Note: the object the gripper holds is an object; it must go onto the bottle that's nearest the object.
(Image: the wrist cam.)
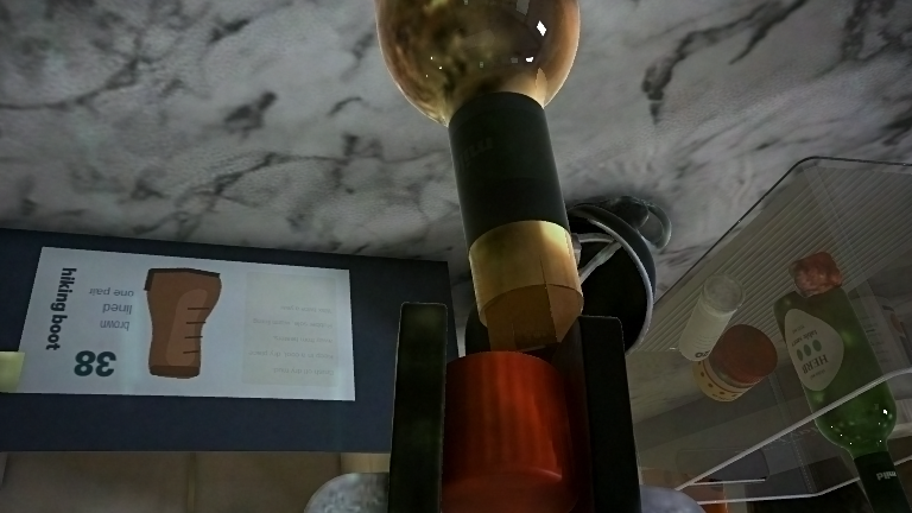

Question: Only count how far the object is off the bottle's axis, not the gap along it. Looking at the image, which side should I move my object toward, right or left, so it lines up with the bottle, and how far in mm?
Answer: Right, 8.8 mm
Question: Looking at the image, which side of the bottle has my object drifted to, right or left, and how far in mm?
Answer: Left, 8.8 mm
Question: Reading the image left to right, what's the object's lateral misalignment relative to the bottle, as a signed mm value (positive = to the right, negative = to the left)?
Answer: -8.8 mm
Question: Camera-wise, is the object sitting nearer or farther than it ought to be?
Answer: nearer
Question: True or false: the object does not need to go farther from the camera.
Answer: False
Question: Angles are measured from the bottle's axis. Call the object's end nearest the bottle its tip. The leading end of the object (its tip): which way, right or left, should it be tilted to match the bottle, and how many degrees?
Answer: Left, 4°
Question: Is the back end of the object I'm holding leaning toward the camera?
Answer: Yes.
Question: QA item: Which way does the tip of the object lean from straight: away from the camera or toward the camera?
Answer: The tip leans 11° away from the camera.
